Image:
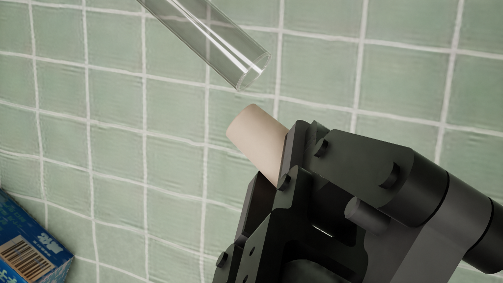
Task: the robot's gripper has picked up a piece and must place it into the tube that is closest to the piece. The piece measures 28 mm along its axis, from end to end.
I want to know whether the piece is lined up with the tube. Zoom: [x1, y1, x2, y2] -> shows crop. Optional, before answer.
[110, 0, 330, 220]
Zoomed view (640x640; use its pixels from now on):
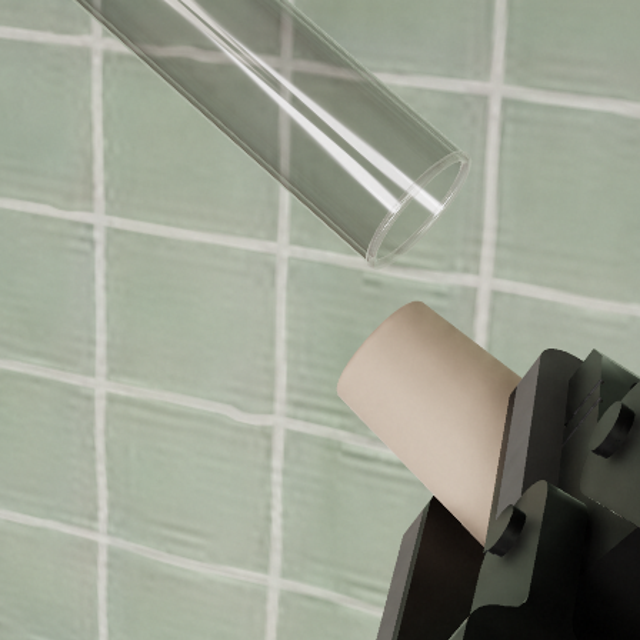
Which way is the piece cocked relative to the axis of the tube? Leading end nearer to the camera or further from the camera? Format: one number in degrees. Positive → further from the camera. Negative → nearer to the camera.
1
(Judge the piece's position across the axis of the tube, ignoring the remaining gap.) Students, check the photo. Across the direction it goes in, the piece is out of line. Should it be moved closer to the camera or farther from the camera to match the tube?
Farther
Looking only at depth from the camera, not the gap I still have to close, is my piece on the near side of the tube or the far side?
It's on the near side.
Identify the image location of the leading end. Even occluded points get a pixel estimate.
[377, 346]
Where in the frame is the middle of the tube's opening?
[422, 213]
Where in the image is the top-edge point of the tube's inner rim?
[466, 164]
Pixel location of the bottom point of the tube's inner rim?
[379, 263]
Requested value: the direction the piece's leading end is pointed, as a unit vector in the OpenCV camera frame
[-0.73, -0.66, 0.19]
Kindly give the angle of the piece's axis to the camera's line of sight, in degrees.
77
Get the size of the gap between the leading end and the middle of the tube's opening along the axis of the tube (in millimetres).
10.8
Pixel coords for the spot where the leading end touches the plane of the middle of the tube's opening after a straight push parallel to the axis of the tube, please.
[313, 288]
